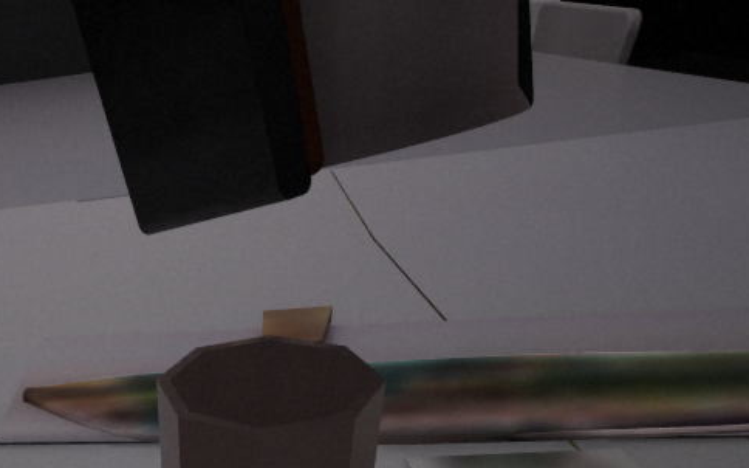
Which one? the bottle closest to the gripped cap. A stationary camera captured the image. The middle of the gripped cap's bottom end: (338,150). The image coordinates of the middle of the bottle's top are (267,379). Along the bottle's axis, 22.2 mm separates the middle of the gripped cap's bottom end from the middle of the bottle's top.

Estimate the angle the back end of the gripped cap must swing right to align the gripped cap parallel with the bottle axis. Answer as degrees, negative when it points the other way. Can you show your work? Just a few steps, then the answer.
Lower end at (338,150)
10 mm back along its center line: (328,33)
If it were straight, that would be at (348,29)
The difference has a component of 19.4 px left
At about 11.84 px/mm, that's 19.4 / 11.84 = 1.6 mm
Its back end leans asin(1.6 / 10) = 9° that way, so its lower end points right
Final answer: +9
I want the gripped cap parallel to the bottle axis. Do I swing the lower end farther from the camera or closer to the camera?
farther
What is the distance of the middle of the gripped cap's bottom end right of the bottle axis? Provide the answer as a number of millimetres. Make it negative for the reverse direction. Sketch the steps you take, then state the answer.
Lower end at (338,150), bottle at (267,379)
Gap along the axis ≈ 22.2 mm
Pushed straight on, it lands at (322,362)
Its miss has a component of 53.6 px right
Scale that way ≈ 9.31 px/mm
Offset = 53.6 / 9.31 = 5.8 mm
Final answer: +5.8
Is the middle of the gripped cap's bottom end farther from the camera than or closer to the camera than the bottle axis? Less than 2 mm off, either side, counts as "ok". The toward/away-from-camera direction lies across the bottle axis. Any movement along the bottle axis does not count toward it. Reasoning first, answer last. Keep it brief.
Lower end at (338,150), bottle at (267,379)
Gap along the axis ≈ 22.2 mm
Pushed straight on, it lands at (322,362)
Its miss has a component of 17.2 px farther from the camera
Scale that way ≈ 3.93 px/mm
Offset = 17.2 / 3.93 = 4.4 mm
Final answer: farther
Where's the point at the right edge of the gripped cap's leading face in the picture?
(526,105)
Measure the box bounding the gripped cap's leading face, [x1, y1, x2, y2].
[176, 105, 529, 193]
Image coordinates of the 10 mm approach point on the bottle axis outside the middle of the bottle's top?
(270,291)
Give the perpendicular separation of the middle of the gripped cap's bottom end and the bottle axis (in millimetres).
7.2
